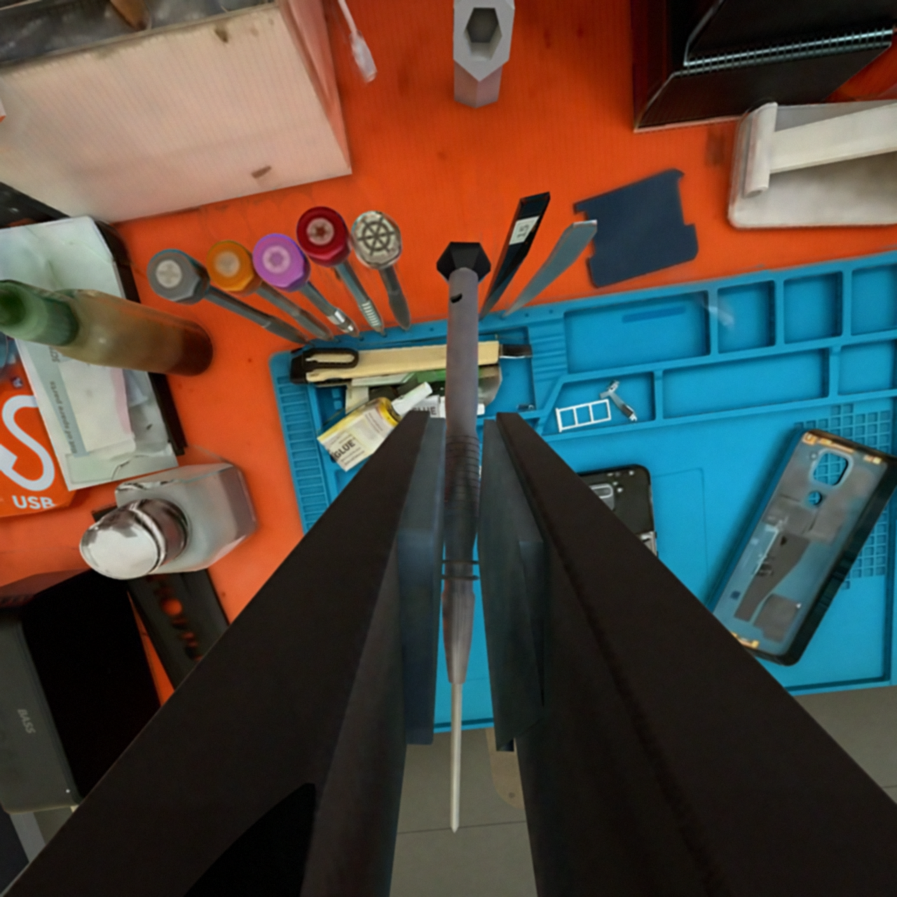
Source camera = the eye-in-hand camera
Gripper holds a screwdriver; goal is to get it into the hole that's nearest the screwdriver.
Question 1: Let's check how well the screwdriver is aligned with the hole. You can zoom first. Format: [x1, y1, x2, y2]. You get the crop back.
[150, 0, 680, 530]
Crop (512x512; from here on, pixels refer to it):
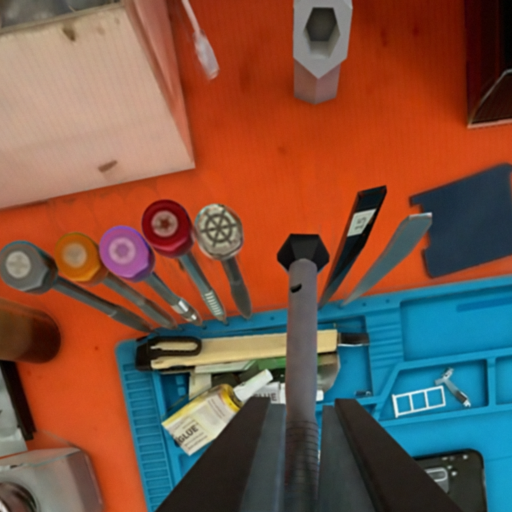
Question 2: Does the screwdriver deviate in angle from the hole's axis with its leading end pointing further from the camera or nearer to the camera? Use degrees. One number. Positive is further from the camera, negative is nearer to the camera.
-5
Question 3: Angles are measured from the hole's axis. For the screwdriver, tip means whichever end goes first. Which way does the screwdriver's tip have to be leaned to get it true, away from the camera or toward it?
Away
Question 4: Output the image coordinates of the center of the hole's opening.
[321, 34]
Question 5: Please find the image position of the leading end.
[303, 251]
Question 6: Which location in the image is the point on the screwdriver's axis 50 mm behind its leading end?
[300, 408]
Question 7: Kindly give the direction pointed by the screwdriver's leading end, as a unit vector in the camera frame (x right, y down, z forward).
[0.03, -0.95, 0.32]
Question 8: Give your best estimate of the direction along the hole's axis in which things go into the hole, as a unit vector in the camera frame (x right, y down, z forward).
[0.03, -0.92, 0.39]
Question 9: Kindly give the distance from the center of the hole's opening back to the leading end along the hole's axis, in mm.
145.3 mm
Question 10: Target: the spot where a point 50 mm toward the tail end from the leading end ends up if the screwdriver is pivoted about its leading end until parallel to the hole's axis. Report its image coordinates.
[301, 400]
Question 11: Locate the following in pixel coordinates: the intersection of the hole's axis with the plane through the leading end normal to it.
[327, 250]
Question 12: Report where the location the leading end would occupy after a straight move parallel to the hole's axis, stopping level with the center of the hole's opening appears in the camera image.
[306, 35]
